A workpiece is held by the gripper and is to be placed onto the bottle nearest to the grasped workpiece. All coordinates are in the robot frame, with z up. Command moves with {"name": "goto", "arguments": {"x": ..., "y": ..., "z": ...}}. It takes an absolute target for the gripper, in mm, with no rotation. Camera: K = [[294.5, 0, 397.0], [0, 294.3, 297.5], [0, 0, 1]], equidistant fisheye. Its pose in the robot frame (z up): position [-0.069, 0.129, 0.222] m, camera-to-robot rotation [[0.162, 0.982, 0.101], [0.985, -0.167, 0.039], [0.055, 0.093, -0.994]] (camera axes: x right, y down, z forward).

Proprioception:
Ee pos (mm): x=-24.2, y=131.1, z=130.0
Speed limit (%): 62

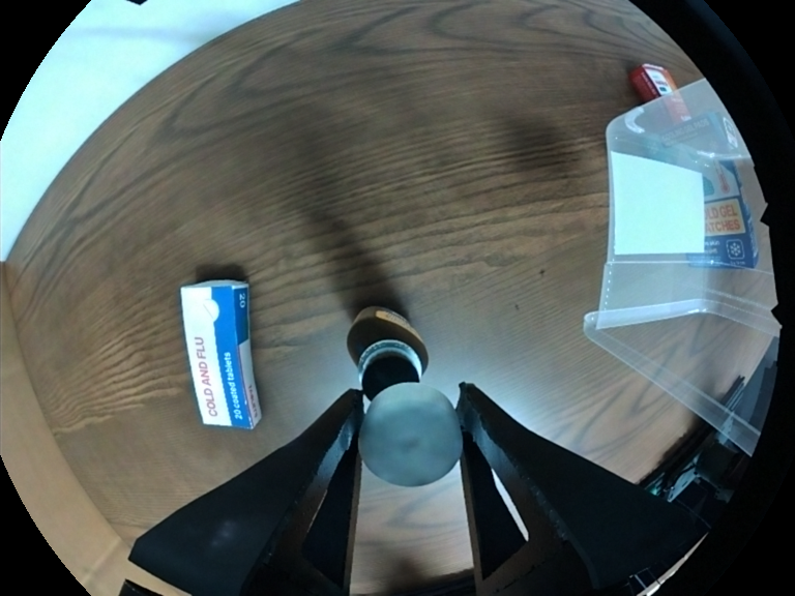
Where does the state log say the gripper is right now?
x=-24.2, y=131.1, z=130.0
